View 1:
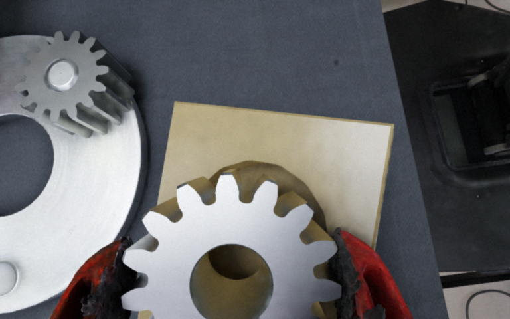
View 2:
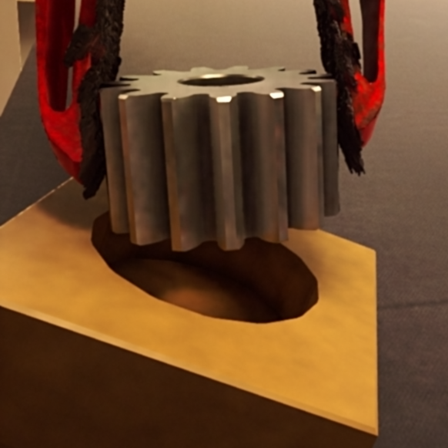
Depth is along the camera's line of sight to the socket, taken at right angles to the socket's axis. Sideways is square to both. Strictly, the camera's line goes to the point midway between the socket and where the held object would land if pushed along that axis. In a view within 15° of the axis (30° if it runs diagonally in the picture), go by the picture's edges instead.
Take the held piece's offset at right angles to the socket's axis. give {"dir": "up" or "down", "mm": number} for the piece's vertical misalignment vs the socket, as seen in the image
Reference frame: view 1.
{"dir": "down", "mm": 1.8}
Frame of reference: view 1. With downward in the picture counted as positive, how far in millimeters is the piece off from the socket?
+1.8 mm
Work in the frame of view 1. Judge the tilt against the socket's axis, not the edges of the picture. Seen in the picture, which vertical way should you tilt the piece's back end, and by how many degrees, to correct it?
Up, 12.3°
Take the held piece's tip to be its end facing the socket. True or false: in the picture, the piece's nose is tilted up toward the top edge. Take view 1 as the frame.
True
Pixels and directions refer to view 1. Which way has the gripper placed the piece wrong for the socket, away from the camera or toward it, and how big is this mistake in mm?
Away from the camera, 1.2 mm.
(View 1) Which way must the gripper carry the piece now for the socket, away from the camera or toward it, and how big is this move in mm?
Toward the camera, 1.2 mm.
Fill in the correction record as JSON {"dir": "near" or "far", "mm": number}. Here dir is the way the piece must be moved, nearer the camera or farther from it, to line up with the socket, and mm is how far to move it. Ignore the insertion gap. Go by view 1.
{"dir": "near", "mm": 1.2}
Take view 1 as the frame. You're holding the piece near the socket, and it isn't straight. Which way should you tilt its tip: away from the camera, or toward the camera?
toward
